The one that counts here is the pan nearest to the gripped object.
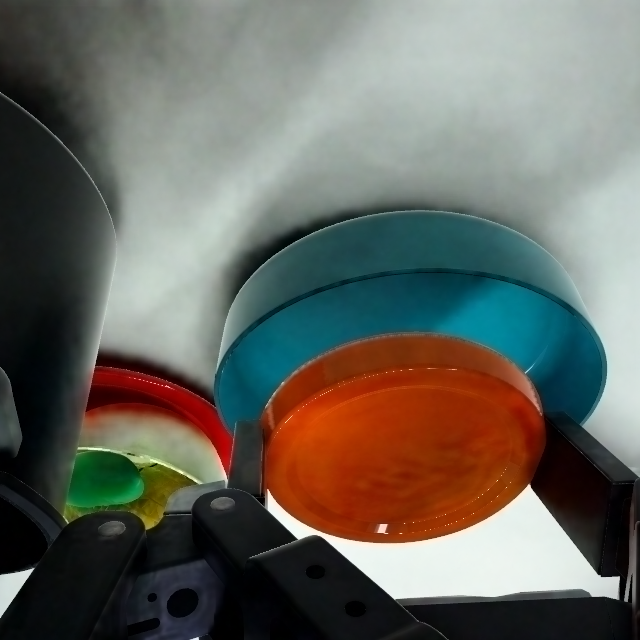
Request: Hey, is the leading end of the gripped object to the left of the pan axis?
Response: yes
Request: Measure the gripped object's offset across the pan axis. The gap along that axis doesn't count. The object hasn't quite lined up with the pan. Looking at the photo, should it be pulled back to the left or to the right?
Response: It should be pulled back to the right.
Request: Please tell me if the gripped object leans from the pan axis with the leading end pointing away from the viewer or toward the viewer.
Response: away
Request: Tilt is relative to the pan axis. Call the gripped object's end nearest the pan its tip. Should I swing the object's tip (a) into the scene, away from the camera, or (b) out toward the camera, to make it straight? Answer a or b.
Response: b
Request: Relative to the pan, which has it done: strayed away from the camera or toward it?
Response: toward
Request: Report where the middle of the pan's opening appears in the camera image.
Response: (405, 404)
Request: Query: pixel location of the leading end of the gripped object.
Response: (396, 431)
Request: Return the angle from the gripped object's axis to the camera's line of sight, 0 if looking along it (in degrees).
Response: 52
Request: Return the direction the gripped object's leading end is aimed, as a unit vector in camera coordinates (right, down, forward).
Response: [-0.07, -0.66, 0.75]
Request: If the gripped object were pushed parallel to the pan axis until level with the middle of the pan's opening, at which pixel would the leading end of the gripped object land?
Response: (390, 363)
